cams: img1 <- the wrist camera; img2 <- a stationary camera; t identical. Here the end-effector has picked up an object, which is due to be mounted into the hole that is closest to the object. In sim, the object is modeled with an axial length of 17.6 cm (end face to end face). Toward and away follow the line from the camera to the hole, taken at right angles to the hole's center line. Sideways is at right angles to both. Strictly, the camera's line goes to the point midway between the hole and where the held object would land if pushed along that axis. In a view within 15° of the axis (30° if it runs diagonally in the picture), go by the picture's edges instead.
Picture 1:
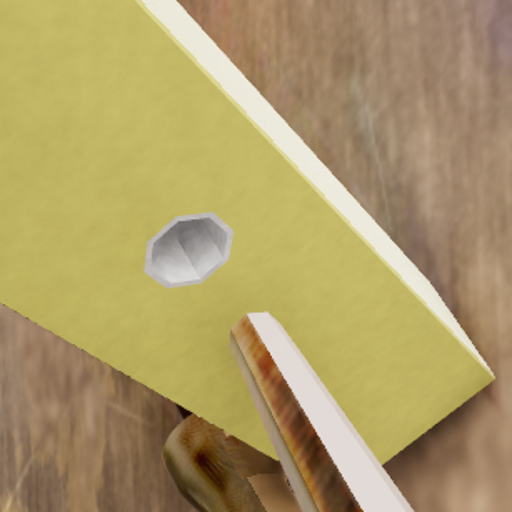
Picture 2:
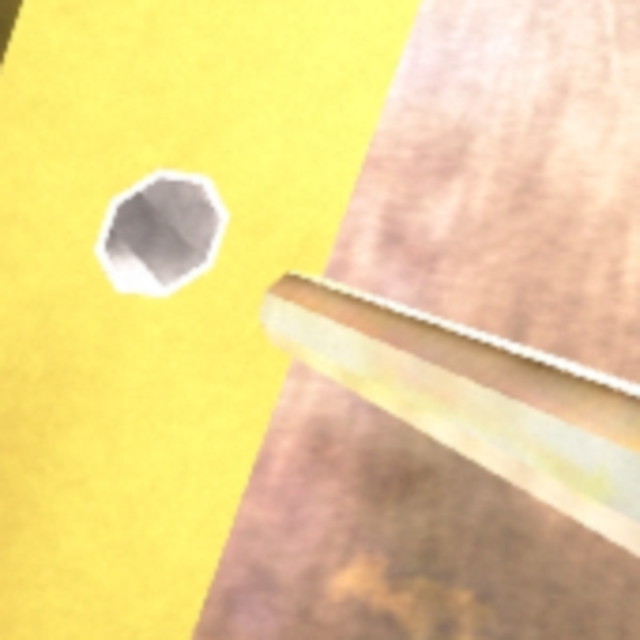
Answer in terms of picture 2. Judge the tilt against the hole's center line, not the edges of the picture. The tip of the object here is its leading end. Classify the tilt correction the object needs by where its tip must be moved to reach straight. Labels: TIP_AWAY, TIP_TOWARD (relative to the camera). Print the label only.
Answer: TIP_TOWARD
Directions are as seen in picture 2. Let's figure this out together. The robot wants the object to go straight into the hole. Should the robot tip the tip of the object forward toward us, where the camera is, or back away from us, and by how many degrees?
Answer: Forward toward us, 4 degrees.
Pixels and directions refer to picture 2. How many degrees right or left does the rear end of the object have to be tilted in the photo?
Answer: 13° left.
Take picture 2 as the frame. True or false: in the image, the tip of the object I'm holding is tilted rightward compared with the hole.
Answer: False
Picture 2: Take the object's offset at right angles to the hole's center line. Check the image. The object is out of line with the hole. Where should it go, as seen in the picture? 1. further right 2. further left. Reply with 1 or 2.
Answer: 2
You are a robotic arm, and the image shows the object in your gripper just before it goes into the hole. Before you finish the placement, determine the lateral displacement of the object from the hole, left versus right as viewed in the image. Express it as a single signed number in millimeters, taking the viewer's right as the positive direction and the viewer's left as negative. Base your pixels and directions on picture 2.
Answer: +3.3 mm
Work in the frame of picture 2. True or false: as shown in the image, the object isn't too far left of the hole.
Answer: True
